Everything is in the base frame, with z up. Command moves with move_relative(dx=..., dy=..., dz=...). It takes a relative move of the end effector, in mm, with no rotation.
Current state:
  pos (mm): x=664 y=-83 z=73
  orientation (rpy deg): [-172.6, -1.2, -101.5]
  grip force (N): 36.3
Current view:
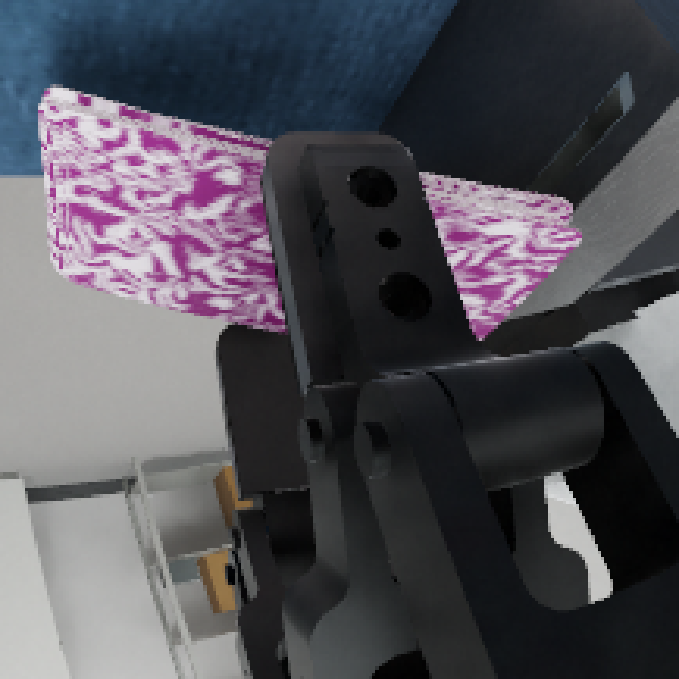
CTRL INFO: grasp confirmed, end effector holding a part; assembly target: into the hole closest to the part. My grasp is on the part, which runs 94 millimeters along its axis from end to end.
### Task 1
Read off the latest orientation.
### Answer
[-172.6, -1.2, -101.5]
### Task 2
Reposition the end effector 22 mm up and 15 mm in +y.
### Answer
move_relative(dx=0, dy=15, dz=22)
